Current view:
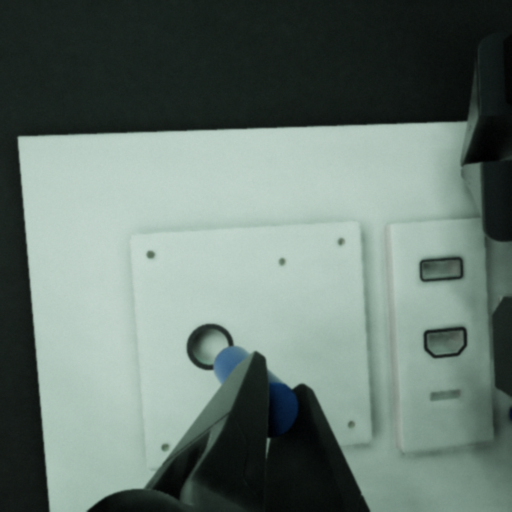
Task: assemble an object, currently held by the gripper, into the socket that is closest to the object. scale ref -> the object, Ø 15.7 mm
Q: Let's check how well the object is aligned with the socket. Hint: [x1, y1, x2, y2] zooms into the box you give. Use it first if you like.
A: [160, 280, 310, 430]
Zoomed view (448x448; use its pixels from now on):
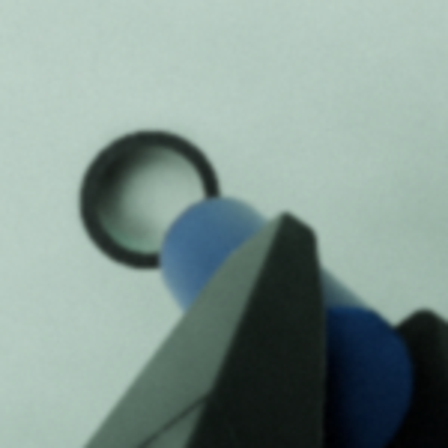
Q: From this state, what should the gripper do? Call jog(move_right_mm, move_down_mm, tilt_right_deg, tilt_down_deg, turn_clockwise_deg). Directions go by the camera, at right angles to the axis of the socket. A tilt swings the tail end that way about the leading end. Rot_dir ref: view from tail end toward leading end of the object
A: jog(-8.5, 0.4, -10, 1, 0)
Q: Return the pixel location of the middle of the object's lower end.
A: (217, 255)
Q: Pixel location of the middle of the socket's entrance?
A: (150, 200)
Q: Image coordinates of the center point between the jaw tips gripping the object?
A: (324, 287)
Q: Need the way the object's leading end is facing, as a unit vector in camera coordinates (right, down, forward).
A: [-0.29, -0.01, 0.96]
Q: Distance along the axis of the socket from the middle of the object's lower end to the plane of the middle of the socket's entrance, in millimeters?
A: Unclear when looking along the axis: probably 17 to 38 mm. A look from the side would help.
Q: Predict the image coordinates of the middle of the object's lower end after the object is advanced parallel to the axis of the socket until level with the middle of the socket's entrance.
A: (204, 195)
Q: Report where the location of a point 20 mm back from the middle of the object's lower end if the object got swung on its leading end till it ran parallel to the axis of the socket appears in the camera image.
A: (228, 305)
